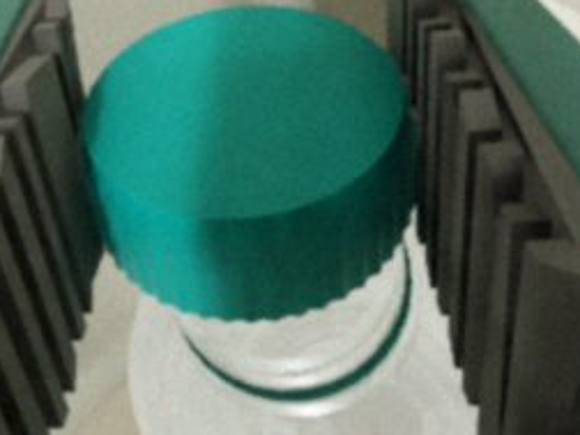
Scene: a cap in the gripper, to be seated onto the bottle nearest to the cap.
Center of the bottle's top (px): [272, 242]
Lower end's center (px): [250, 183]
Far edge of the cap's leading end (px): [200, 93]
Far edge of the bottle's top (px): [227, 139]
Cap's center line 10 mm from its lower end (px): [240, 111]
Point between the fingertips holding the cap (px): [236, 60]
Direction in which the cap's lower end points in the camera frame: [0.16, 0.78, 0.61]
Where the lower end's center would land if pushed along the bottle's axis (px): [265, 219]
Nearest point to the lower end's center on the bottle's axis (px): [258, 209]

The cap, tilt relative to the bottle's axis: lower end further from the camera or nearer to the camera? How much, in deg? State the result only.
Nearer, 18°

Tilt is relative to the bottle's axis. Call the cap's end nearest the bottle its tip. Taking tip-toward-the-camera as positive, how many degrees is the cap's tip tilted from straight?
18 degrees

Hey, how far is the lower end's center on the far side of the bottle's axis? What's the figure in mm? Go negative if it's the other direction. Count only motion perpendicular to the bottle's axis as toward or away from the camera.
2.8

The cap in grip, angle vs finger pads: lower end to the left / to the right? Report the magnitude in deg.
0°

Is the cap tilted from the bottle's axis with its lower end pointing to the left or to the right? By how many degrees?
Left, 11°

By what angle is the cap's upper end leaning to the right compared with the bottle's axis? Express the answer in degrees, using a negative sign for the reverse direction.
11
